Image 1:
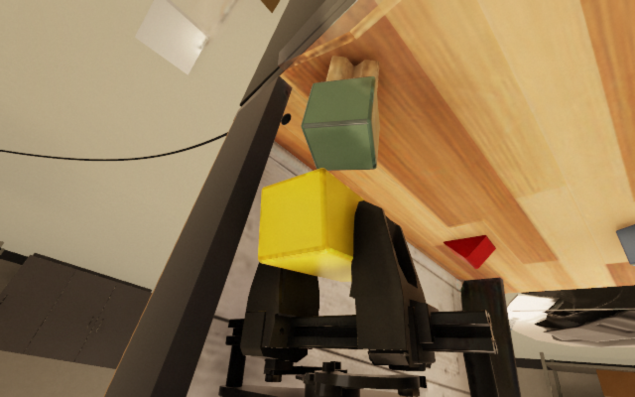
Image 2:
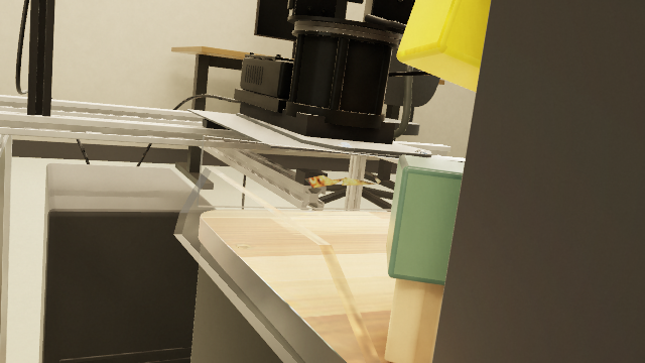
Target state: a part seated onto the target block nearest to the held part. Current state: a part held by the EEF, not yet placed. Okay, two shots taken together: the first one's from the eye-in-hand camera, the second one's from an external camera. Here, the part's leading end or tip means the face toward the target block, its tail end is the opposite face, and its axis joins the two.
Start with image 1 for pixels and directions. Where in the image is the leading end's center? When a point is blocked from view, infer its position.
[333, 203]
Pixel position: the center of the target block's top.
[340, 149]
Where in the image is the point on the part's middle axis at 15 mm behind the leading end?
[334, 237]
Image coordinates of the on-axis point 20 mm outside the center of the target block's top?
[333, 186]
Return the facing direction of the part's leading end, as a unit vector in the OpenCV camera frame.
[-0.01, -0.91, 0.41]
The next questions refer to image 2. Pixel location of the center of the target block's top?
[454, 166]
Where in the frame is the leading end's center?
[514, 96]
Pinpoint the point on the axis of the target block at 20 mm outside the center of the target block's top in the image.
[466, 92]
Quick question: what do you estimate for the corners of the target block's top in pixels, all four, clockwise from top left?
[399, 153], [499, 166], [523, 181], [402, 165]
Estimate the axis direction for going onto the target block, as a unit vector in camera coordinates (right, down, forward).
[-0.12, 0.98, 0.17]
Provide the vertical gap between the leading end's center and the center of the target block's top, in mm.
20.2 mm
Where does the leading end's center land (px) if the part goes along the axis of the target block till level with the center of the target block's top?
[501, 173]
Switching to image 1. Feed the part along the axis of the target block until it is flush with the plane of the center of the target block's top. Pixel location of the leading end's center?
[339, 167]
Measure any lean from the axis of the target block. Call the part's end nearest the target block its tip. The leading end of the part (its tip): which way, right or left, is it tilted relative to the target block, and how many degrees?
Left, 10.6°
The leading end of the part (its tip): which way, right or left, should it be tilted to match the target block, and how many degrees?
Right, 10.6°
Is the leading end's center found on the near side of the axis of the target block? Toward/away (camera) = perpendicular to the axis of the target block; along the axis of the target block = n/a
no
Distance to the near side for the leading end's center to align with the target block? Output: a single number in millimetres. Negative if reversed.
12.2
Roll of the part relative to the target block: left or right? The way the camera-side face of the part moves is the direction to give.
left
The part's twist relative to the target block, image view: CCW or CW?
CCW
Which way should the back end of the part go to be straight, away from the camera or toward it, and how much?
Toward the camera, 8.7 degrees.
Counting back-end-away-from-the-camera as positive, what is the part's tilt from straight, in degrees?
8.7 degrees
